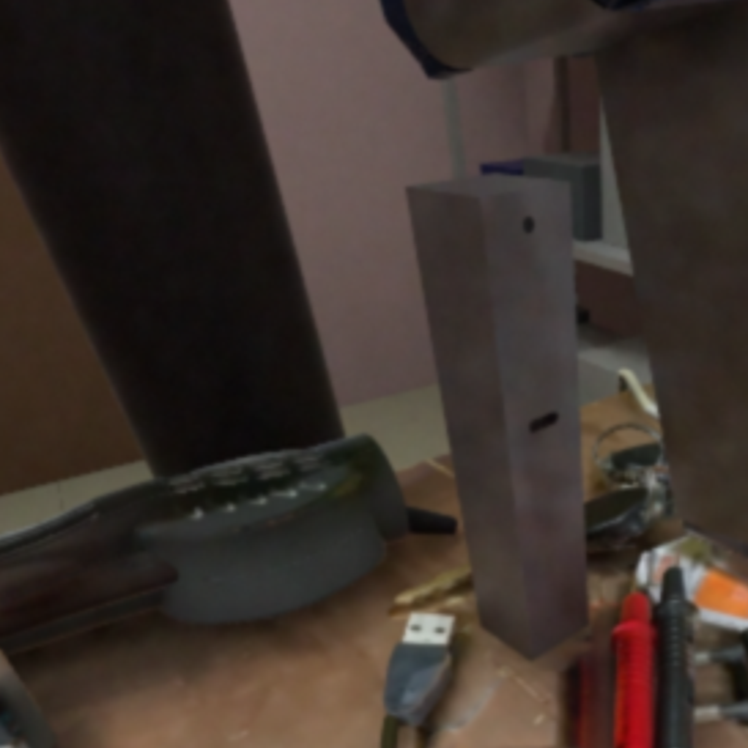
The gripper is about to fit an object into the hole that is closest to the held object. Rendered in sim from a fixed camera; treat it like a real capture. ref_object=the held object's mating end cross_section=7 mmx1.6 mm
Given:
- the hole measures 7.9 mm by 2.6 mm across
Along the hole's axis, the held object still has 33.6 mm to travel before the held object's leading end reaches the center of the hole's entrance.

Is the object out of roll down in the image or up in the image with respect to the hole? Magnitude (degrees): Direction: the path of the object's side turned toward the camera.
Up, 9.2°
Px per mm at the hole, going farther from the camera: 3.5
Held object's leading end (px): (663, 465)
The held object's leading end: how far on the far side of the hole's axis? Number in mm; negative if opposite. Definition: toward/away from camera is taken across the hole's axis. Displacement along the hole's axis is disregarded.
-2.8
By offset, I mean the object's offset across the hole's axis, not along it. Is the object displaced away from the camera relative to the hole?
No
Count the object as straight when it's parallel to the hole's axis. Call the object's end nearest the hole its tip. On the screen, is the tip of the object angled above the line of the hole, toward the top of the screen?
No
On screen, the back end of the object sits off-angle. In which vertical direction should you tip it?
Down
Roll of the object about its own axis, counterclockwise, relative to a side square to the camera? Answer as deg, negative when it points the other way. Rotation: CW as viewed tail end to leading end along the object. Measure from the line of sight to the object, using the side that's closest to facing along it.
14.8
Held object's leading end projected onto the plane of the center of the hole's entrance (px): (536, 414)
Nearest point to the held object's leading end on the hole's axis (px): (670, 473)
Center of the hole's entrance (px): (544, 422)
